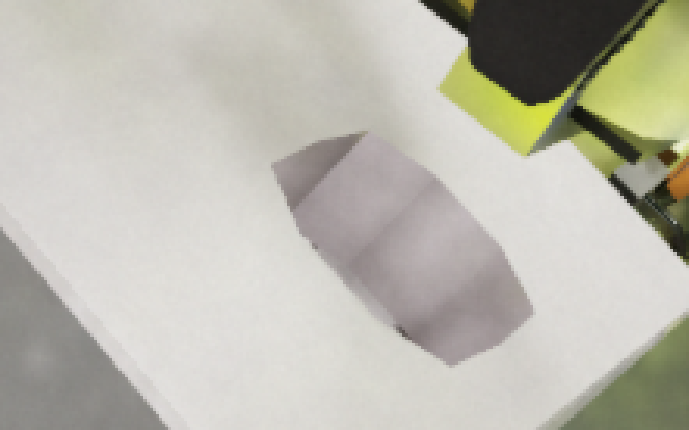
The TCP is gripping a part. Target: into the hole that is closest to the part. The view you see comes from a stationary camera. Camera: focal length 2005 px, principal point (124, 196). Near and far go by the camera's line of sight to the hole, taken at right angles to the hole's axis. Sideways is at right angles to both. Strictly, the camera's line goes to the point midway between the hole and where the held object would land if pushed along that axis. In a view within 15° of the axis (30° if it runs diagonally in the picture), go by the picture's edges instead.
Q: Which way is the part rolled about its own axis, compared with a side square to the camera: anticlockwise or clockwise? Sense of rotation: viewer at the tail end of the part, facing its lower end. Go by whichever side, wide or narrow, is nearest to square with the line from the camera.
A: clockwise

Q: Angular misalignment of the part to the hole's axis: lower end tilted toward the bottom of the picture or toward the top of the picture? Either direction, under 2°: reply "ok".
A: down

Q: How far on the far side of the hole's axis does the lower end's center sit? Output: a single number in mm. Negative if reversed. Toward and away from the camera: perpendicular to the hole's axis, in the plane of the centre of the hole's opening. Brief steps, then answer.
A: Lower end at (540, 101), hole at (407, 241)
Gap along the axis ≈ 15.3 mm
Pushed straight in, it lands at (401, 239)
Its miss has a component of 3.2 px nearer to the camera
Scale that way ≈ 5.5 px/mm
Offset = 3.2 / 5.5 = 0.6 mm
Final answer: -0.6

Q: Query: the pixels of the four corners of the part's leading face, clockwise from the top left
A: (436, 89), (554, 52), (632, 111), (523, 158)

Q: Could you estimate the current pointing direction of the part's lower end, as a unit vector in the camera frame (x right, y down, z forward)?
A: [-0.47, 0.77, 0.43]
